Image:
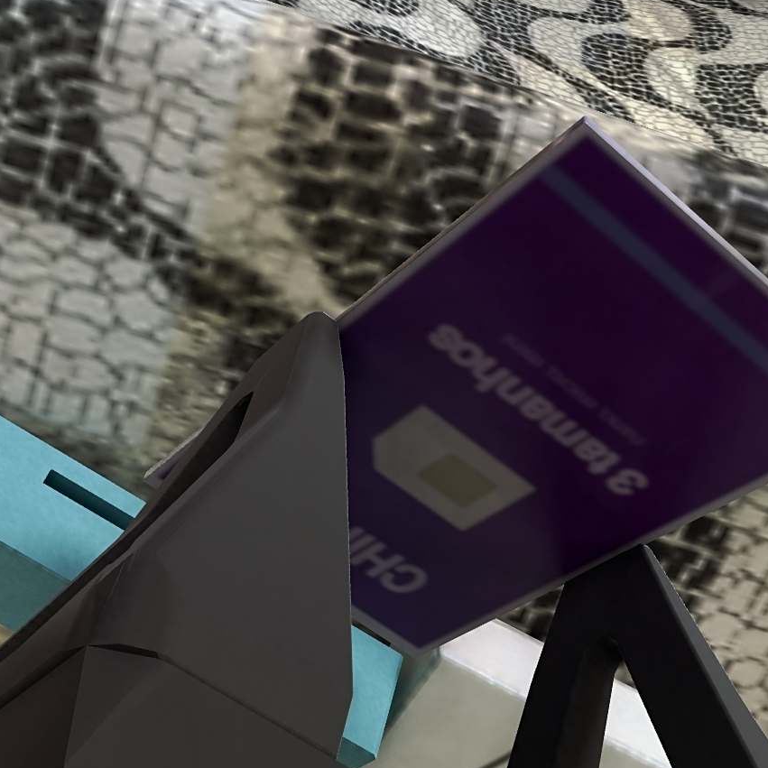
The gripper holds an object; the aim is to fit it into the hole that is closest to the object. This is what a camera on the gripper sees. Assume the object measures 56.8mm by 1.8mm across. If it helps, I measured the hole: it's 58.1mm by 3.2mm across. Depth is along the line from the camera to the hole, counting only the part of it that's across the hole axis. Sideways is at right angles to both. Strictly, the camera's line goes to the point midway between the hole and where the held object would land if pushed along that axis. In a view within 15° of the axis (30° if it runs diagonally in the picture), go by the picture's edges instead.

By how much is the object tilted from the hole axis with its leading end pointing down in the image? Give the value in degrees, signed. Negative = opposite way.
-5
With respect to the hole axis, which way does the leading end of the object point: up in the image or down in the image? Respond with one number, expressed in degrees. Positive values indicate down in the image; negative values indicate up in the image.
-5
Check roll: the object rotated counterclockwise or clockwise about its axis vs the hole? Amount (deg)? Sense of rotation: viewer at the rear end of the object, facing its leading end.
3 deg counterclockwise
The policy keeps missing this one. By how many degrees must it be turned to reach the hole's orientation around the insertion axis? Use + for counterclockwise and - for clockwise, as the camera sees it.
-3°
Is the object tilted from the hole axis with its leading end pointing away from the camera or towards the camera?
towards
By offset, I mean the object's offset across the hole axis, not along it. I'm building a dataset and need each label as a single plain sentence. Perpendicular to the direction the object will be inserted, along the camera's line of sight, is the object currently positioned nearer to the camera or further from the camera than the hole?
It is positioned further from the camera.
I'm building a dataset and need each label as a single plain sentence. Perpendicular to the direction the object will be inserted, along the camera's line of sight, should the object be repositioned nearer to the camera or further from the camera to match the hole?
It should be repositioned nearer to the camera.
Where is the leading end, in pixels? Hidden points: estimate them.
(286, 569)
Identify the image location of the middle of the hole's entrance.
(194, 562)
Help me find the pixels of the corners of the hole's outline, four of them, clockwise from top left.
(51, 468), (335, 636), (330, 651), (42, 482)
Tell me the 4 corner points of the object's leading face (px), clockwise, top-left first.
(145, 471), (416, 649), (414, 658), (142, 480)
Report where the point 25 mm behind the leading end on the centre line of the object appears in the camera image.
(385, 506)
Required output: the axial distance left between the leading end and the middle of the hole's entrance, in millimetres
16
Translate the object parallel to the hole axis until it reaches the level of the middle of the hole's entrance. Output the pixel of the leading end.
(241, 605)
